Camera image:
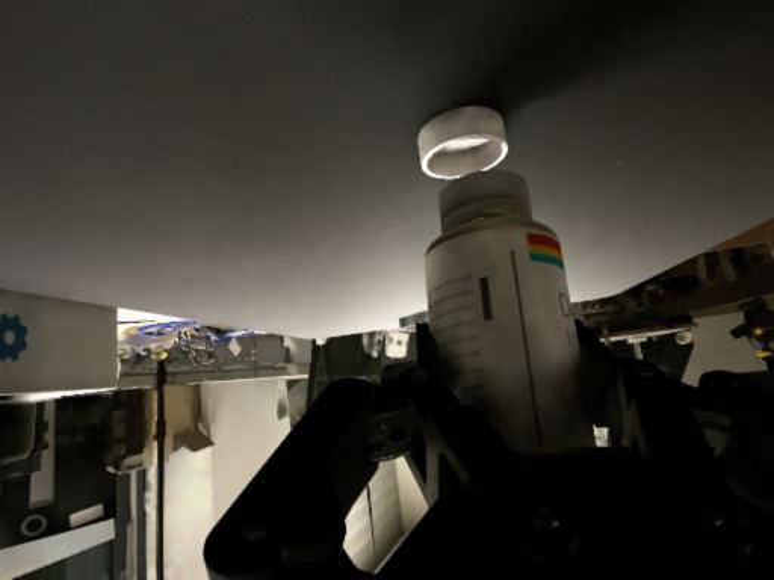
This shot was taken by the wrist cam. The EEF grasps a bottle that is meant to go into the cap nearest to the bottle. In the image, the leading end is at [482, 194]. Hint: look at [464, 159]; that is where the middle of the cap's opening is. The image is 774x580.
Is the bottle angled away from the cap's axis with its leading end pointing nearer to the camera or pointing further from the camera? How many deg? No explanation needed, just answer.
7 deg further
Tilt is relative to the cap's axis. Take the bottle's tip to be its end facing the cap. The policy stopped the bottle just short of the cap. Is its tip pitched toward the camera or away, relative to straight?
Its tip is pitched away from the camera.
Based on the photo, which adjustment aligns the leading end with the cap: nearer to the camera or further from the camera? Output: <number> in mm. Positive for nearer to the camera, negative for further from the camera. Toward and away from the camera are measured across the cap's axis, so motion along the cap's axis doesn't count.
-21.2
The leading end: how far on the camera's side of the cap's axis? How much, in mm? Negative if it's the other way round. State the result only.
21.2
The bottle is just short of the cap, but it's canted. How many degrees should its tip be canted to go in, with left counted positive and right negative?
+2°
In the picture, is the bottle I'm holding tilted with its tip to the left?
No
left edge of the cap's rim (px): [426, 167]
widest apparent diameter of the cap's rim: 78 px
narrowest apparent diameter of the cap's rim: 35 px
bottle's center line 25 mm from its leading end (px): [489, 252]
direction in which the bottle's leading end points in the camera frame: [-0.05, -0.95, 0.31]
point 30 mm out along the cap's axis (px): [474, 220]
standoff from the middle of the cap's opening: 27.1 mm
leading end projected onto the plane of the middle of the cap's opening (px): [471, 133]
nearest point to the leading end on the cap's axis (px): [473, 214]
